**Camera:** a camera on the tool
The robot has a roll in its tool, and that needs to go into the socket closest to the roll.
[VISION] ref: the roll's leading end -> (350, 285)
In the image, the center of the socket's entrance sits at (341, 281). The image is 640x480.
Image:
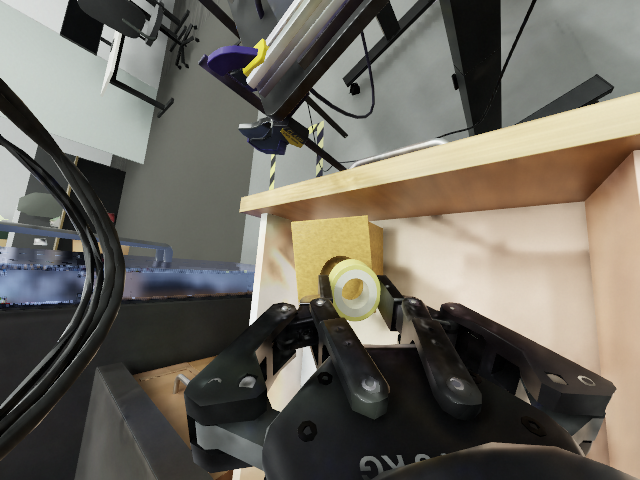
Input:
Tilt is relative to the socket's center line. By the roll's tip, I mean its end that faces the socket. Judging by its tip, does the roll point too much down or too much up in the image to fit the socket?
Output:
up

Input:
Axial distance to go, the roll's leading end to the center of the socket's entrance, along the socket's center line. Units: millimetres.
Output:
Can't tell exactly from nearly end-on: roughly 24 to 45 mm. A look from the side would help.
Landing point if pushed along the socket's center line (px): (344, 279)
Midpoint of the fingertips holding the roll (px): (350, 288)
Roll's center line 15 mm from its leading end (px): (355, 293)
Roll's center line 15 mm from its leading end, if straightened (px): (355, 290)
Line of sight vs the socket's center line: 14°
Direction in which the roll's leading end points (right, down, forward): [-0.06, -0.15, 0.99]

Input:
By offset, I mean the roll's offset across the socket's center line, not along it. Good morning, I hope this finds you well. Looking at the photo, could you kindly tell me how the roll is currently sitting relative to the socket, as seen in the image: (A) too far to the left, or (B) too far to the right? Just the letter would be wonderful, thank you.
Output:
B

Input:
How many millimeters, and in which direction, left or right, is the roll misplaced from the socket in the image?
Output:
2 mm, right

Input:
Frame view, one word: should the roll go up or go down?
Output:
down

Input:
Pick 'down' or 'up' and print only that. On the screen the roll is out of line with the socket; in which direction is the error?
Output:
up
